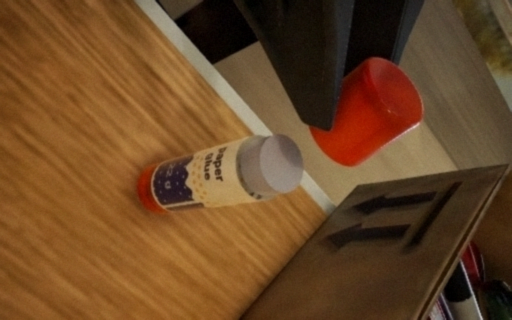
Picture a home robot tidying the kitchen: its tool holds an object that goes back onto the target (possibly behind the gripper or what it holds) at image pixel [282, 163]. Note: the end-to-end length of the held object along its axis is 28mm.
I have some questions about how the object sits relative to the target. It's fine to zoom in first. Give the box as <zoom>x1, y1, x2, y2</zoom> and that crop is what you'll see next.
<zoom>200, 80, 430, 310</zoom>
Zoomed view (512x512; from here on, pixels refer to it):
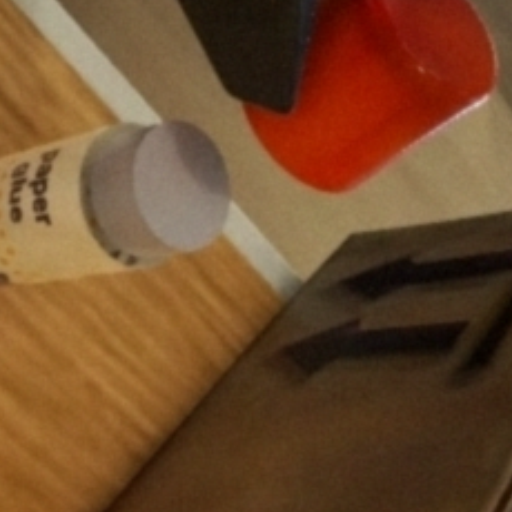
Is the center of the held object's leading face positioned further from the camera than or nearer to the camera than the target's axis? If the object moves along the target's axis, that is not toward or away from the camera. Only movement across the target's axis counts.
further
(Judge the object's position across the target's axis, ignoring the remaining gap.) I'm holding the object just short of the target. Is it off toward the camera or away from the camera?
It's off away from the camera.
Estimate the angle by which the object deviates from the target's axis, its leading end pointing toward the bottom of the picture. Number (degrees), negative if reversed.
19.3
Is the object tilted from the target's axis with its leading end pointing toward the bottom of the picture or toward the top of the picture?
down
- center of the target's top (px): [183, 185]
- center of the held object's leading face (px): [305, 119]
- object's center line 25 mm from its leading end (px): [421, 29]
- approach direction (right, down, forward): [-0.64, 0.15, 0.75]
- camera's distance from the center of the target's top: 17.7 cm
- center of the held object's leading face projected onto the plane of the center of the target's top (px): [221, 140]
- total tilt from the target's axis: 19.4°
